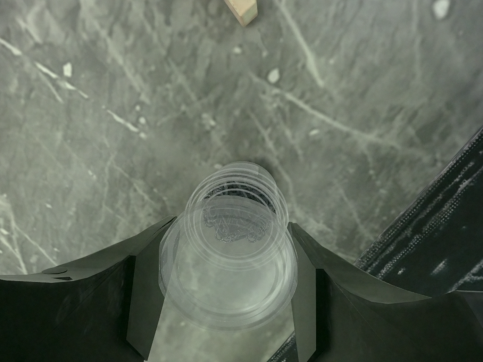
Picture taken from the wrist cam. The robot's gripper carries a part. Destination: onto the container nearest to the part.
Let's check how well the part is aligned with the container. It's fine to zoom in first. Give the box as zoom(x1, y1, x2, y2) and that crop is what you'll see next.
zoom(110, 130, 310, 330)
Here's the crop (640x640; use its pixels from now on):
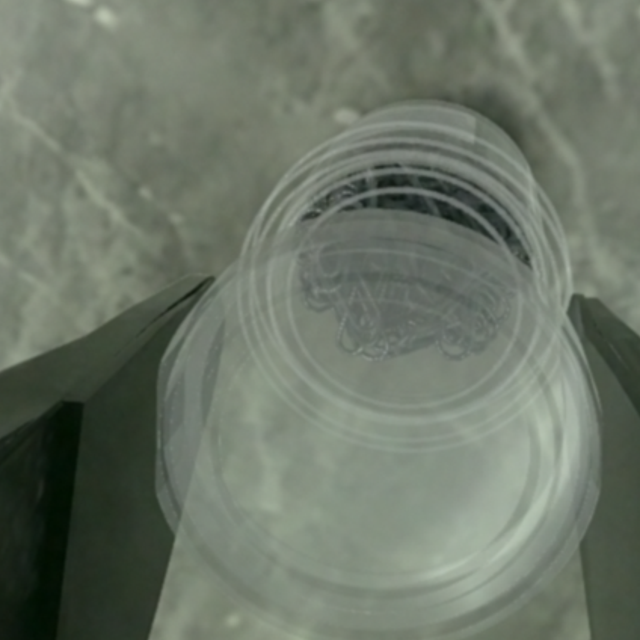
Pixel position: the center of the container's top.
[402, 303]
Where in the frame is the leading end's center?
[381, 410]
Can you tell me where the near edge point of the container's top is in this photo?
[431, 171]
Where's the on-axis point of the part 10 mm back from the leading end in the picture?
[374, 447]
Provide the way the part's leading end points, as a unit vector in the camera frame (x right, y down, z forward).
[0.04, -0.21, 0.98]
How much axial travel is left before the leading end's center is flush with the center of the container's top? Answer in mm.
32.3 mm
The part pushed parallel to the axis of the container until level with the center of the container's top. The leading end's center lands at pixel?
[401, 314]
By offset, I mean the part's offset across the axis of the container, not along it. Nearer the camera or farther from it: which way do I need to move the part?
Nearer the camera.
